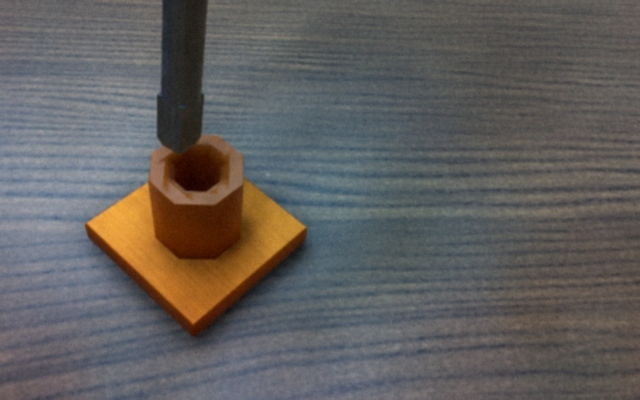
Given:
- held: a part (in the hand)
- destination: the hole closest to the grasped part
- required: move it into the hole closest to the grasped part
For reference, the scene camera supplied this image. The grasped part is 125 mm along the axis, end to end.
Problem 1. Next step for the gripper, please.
Tilt the part's upper end 4° left and 6° closer to the camera, pivoting on its bottom. Shift the part 4.5 mm right and 5.6 mm farther from the camera. Then guide it straight in.

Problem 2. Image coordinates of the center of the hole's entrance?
(197, 167)

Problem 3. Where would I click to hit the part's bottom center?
(178, 144)

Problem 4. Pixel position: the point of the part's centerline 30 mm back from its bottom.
(183, 42)

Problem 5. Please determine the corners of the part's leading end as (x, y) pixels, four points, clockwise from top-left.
(158, 145), (177, 132), (198, 144), (180, 158)

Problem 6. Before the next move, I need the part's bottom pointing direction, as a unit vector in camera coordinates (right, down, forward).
[-0.19, 0.69, 0.70]

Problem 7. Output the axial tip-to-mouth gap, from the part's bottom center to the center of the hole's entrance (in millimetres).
15.8 mm

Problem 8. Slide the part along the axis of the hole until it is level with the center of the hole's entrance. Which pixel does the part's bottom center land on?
(181, 183)
